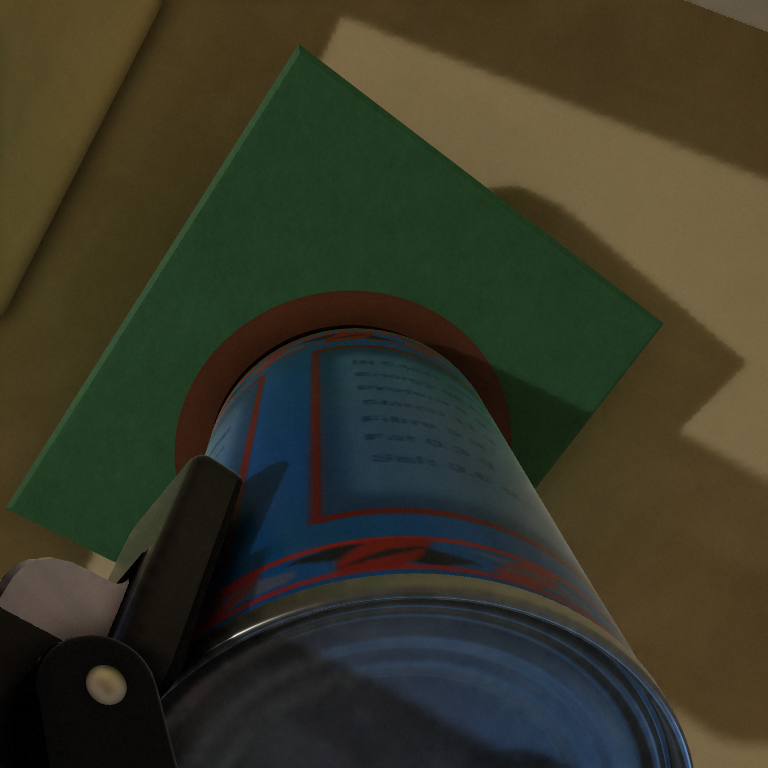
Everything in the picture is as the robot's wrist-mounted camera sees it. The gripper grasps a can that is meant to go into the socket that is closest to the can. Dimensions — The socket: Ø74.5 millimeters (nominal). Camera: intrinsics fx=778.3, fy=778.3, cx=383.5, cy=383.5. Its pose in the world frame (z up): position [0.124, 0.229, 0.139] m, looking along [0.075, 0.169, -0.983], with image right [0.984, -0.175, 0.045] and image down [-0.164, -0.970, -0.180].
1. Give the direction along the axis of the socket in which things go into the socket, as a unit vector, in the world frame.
[-0.02, 0.48, -0.88]

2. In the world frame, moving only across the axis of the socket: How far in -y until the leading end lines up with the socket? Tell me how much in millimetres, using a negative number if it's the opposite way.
2.6

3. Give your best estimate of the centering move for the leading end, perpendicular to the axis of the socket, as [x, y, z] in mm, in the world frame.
[-0.7, -2.6, -1.4]

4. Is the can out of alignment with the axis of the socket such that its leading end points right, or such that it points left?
Right

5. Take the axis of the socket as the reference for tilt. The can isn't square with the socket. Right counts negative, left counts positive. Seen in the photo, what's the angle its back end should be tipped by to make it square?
-4°

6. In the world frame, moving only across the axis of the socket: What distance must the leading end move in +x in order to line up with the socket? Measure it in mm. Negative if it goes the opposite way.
-0.7

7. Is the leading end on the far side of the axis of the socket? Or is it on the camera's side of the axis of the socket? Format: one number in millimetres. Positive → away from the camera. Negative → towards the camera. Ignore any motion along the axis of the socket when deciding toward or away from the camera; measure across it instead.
-2.9

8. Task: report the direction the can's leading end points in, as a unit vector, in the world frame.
[0.04, 0.49, -0.87]

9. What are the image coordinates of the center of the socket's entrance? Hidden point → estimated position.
(348, 457)

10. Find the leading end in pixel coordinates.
(353, 465)

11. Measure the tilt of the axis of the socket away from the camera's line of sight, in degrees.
24°

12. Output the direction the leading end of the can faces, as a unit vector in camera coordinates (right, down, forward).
[-0.08, -0.32, 0.94]

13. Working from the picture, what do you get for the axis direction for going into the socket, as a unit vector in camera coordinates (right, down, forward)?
[-0.15, -0.30, 0.94]

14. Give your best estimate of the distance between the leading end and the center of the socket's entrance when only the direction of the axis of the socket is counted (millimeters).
12.5 mm

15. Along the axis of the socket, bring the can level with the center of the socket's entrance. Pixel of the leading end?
(348, 447)

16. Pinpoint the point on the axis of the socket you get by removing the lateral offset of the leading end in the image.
(353, 476)

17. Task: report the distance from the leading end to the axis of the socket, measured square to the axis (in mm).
3.0 mm

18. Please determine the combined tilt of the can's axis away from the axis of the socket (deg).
4°
